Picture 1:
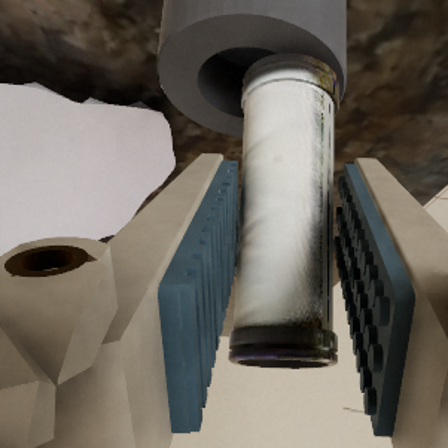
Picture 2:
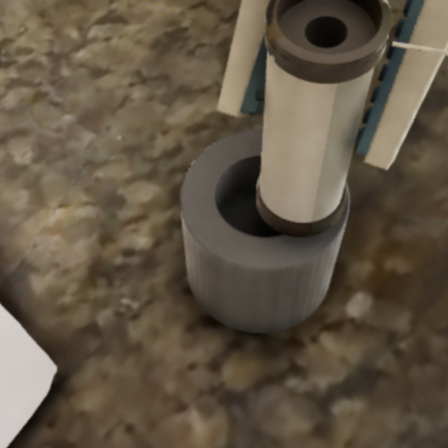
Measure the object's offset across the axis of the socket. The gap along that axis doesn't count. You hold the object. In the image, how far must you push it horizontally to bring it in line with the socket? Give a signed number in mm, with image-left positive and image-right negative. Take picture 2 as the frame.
+8.3 mm
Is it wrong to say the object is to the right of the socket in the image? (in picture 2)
No
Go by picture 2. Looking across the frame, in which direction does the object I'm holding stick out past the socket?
To the right.
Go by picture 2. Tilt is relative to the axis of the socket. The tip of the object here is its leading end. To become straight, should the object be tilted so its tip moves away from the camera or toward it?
It should be tilted so its tip moves toward the camera.
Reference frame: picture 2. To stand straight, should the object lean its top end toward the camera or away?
away
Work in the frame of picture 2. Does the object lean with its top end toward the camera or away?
toward
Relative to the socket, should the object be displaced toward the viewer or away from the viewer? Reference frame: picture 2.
Away from the viewer
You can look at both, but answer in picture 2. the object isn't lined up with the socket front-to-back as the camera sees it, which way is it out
forward, toward the camera
